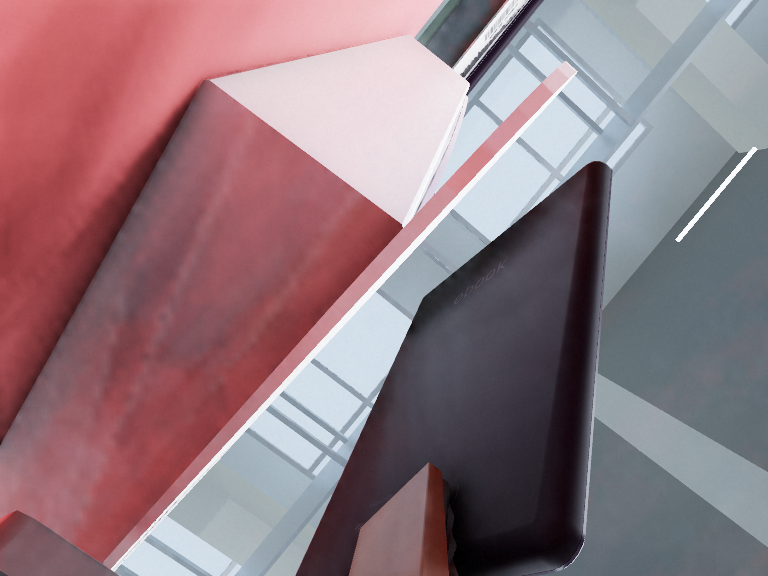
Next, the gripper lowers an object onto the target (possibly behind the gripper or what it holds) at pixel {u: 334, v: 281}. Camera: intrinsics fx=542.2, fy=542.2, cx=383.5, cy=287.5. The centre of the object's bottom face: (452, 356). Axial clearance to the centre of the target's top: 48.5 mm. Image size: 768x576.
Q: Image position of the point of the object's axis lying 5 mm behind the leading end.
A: (463, 365)
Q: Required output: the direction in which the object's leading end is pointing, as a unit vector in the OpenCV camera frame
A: [-0.77, -0.62, -0.16]
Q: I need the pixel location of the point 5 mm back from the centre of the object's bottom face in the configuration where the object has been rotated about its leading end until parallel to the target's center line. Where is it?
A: (463, 365)
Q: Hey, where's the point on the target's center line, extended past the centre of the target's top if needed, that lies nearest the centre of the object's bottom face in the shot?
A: (446, 371)
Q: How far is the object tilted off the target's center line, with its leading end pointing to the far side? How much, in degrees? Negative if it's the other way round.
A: -1.0
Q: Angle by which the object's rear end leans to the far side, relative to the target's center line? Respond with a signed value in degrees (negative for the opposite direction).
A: 1.0
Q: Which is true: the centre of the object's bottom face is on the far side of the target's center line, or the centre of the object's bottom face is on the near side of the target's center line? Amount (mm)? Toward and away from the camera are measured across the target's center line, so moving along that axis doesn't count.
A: Hard to tell from this view: somewhere between 7.0 mm to the near side and 12.0 mm to the far side. I'd look again from closer, or from another side.
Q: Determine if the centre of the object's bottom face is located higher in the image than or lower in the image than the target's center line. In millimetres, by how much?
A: 5.1 mm higher
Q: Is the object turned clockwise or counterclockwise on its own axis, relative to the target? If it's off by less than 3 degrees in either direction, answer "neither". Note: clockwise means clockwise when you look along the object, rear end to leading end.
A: Counterclockwise
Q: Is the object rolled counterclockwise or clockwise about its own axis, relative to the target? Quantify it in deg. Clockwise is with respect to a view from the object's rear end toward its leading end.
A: 15.5 degrees counterclockwise
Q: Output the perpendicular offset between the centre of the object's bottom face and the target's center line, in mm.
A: 6.8
